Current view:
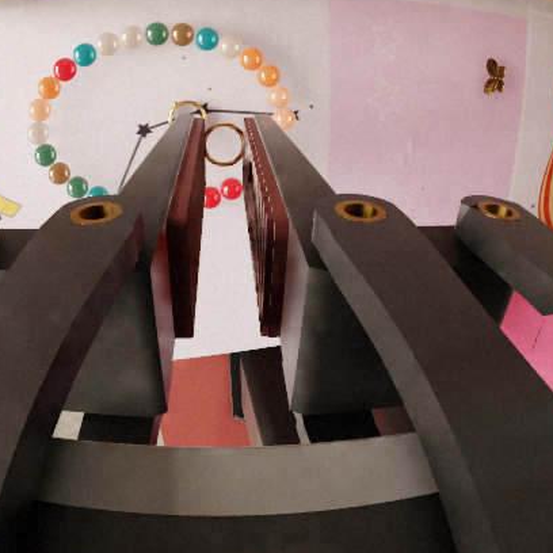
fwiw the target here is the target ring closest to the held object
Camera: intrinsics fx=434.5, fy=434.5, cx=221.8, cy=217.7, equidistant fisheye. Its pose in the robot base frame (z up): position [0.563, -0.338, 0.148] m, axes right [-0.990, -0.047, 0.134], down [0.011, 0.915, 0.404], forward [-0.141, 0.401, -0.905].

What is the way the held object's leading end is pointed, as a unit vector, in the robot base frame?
[-0.14, 0.23, -0.96]
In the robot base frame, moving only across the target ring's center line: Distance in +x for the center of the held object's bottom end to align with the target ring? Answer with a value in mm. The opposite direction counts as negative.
9.9
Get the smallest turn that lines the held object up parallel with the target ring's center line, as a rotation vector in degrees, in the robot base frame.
[-13, -8, 0]
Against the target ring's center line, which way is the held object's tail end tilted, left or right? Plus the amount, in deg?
Can't tell exactly from this view: probably between 16 deg left and 26 deg right. I'd look again from closer, or from another side.
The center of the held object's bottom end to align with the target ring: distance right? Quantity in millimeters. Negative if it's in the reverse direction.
-9.7
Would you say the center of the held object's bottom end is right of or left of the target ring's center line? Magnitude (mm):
9.7 mm right
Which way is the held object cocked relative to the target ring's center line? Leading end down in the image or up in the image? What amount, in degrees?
Hard to tell from this view: probably between 24 deg up and 18 deg down. I'd look again from closer, or from another side.
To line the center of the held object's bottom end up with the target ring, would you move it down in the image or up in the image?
Up
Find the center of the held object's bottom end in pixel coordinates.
[225, 144]
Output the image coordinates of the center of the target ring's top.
[186, 118]
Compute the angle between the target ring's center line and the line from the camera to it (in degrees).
11
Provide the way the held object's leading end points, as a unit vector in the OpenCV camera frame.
[0.00, -0.18, 0.98]
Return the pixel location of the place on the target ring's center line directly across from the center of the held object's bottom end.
[190, 132]
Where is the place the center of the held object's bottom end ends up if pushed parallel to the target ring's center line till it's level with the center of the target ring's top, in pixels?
[216, 128]
